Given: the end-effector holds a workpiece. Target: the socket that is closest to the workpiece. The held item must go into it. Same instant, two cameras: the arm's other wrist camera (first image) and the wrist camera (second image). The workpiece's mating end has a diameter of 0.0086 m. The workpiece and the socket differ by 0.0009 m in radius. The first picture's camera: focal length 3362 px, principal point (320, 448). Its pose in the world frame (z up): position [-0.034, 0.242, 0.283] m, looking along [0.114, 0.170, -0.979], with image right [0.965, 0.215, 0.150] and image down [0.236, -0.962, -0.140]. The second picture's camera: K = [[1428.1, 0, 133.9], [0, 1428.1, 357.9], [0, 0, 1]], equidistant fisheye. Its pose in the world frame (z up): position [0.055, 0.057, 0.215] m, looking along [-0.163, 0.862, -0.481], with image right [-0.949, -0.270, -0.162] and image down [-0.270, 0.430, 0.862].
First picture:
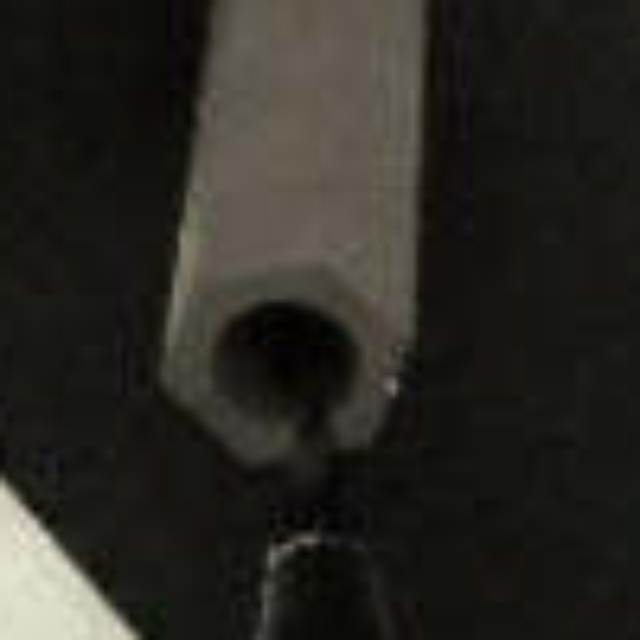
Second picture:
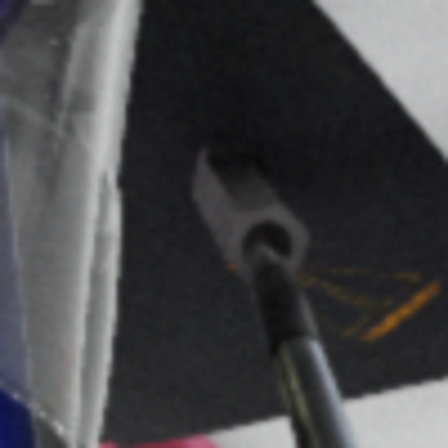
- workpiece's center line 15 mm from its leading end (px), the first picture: (319, 538)
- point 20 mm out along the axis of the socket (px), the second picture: (284, 272)
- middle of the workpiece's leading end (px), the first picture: (313, 411)
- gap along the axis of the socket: 5 mm

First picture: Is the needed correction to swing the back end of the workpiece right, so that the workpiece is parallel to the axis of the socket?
no

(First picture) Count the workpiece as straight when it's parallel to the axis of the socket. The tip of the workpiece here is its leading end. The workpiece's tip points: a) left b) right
a
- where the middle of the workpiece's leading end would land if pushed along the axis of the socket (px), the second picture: (256, 242)
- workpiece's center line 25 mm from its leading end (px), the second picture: (272, 282)

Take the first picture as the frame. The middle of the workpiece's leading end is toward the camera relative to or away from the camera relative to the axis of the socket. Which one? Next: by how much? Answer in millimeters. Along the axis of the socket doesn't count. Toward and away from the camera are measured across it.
away, 1 mm

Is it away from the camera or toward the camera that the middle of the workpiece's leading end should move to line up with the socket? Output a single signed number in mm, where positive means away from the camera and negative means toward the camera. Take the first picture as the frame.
-1
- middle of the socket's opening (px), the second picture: (267, 246)
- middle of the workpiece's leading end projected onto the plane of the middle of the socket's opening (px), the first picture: (316, 373)
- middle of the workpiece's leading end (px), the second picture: (260, 247)
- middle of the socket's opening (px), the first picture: (285, 363)
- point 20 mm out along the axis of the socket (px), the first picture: (269, 530)

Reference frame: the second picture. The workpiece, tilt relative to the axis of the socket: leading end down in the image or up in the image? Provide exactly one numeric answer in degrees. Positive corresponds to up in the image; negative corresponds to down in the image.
0

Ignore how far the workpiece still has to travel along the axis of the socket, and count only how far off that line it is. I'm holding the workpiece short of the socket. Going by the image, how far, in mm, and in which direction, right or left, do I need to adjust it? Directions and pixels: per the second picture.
2 mm, right

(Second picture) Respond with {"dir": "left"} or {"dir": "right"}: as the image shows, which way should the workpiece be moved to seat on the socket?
{"dir": "right"}
